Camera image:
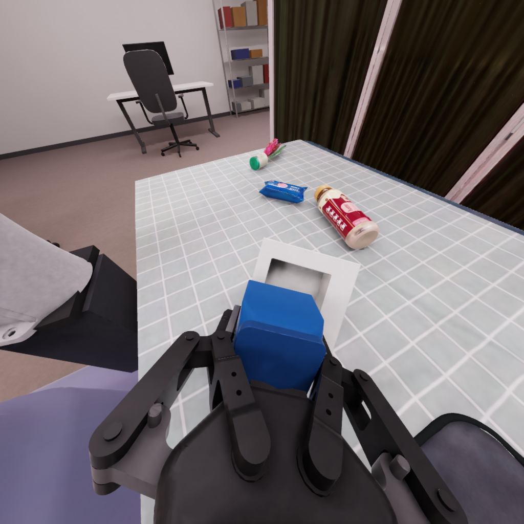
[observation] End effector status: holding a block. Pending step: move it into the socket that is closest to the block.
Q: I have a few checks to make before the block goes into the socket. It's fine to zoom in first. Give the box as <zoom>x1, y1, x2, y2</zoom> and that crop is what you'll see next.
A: <zoom>200, 190, 410, 400</zoom>
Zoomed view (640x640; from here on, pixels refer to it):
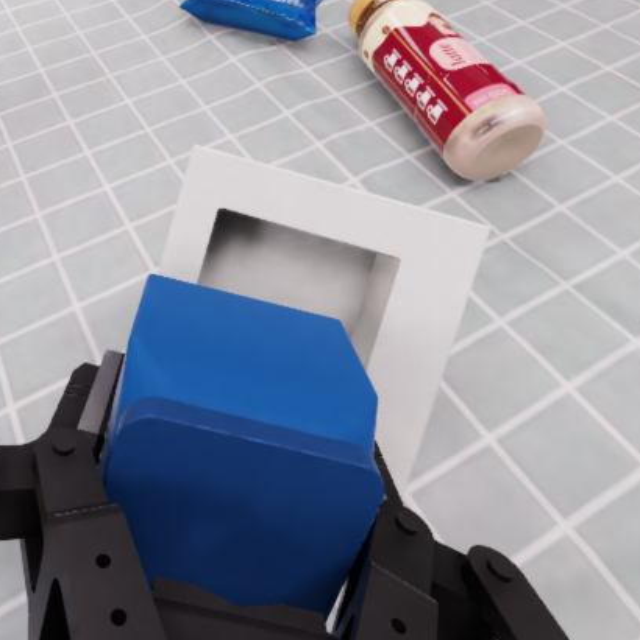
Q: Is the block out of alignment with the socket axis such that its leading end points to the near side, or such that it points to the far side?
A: near side
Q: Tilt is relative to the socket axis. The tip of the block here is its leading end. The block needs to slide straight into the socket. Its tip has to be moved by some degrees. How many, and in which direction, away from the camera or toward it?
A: 13 degrees, away from the camera.
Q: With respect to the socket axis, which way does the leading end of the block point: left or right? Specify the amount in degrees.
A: 4° right
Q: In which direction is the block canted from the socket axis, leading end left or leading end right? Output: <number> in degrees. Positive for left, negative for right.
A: -4
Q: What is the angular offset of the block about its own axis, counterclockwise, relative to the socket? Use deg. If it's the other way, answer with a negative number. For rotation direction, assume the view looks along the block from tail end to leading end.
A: 1
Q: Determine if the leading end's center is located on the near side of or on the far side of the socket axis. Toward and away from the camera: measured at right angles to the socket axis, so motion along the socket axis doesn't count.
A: far side
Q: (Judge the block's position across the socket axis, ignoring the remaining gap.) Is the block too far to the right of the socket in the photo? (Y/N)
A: N
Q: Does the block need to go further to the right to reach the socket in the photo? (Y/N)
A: Y
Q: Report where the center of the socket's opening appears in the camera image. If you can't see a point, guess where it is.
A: [283, 321]
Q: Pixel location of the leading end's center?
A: [220, 379]
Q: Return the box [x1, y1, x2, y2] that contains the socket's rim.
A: [168, 206, 401, 434]
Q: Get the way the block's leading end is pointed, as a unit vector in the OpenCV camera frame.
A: [0.04, -0.30, 0.95]
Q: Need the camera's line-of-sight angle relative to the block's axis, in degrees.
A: 34
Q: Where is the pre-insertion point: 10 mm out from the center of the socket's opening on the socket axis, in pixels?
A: [287, 330]
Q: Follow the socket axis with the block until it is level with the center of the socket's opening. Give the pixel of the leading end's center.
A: [219, 367]
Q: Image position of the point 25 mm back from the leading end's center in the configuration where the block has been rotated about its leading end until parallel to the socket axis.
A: [222, 412]
